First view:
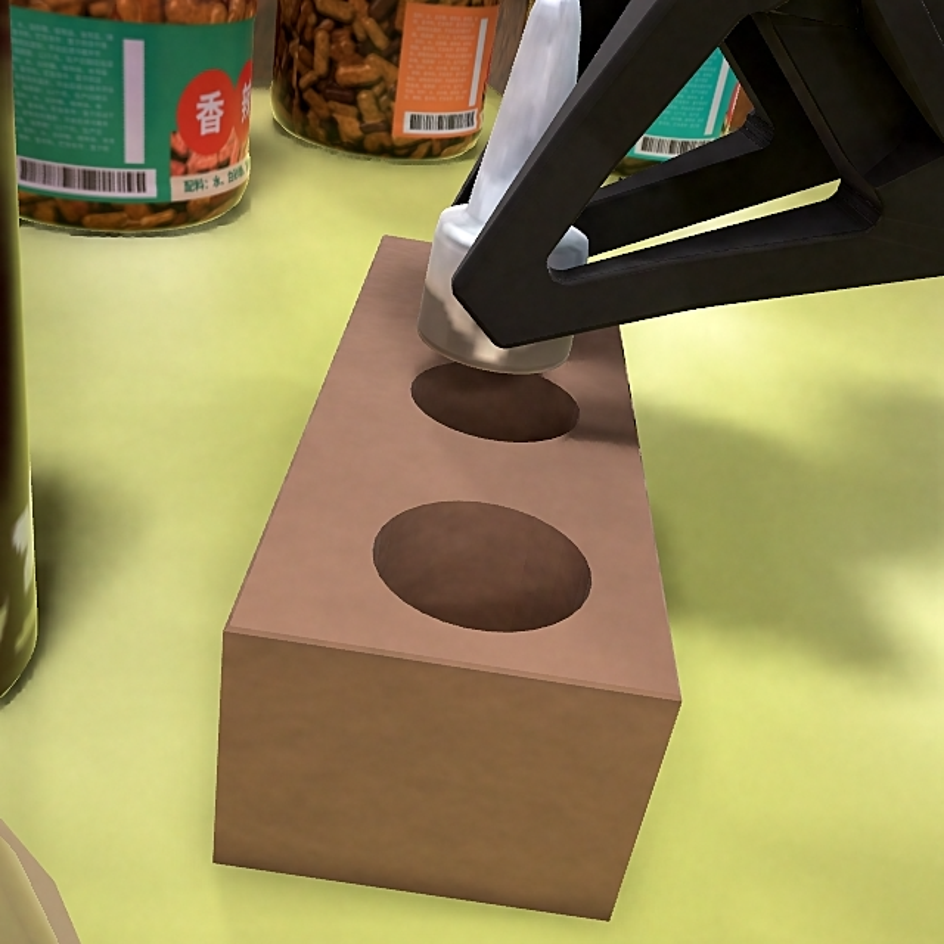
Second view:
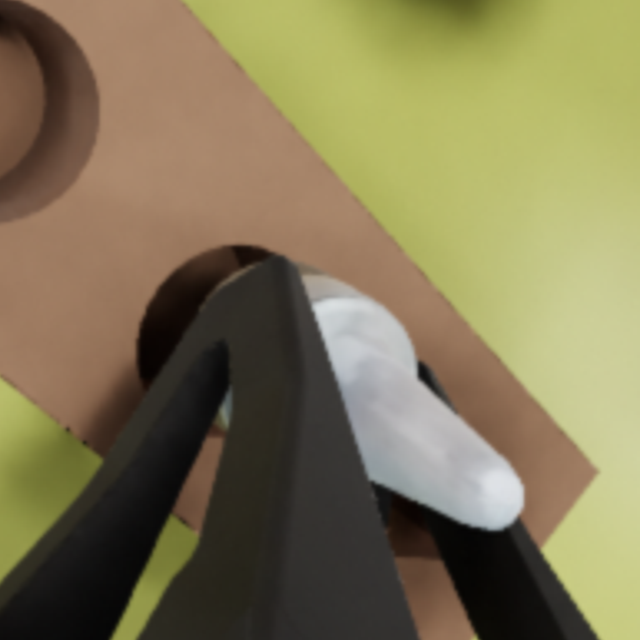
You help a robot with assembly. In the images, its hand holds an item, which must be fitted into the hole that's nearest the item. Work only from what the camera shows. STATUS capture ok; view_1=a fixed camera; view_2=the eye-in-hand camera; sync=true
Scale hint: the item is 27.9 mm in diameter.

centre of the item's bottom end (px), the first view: (492, 341)
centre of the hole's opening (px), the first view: (495, 399)
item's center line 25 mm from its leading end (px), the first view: (519, 206)
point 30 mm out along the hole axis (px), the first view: (523, 245)
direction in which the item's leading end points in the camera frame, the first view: [-0.17, 0.86, 0.49]
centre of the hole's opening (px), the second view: (232, 342)
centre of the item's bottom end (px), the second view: (271, 347)
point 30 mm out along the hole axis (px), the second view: (318, 398)
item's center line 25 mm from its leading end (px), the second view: (350, 402)
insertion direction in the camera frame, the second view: [-0.48, -0.18, 0.86]
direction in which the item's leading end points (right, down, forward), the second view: [-0.47, -0.20, 0.86]
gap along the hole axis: 12 mm
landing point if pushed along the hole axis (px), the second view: (240, 328)
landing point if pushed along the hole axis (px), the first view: (482, 398)

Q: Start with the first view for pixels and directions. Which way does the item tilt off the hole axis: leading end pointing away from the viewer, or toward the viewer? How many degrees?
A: 1° toward

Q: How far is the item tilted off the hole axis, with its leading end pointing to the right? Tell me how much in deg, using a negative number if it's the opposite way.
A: -1

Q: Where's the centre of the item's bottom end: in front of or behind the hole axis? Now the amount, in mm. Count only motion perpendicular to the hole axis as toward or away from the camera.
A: 1 mm in front

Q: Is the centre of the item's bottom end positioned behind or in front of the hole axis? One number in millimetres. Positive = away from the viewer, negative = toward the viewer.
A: -1

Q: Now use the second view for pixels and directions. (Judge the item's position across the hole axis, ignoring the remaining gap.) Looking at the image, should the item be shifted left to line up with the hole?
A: Yes
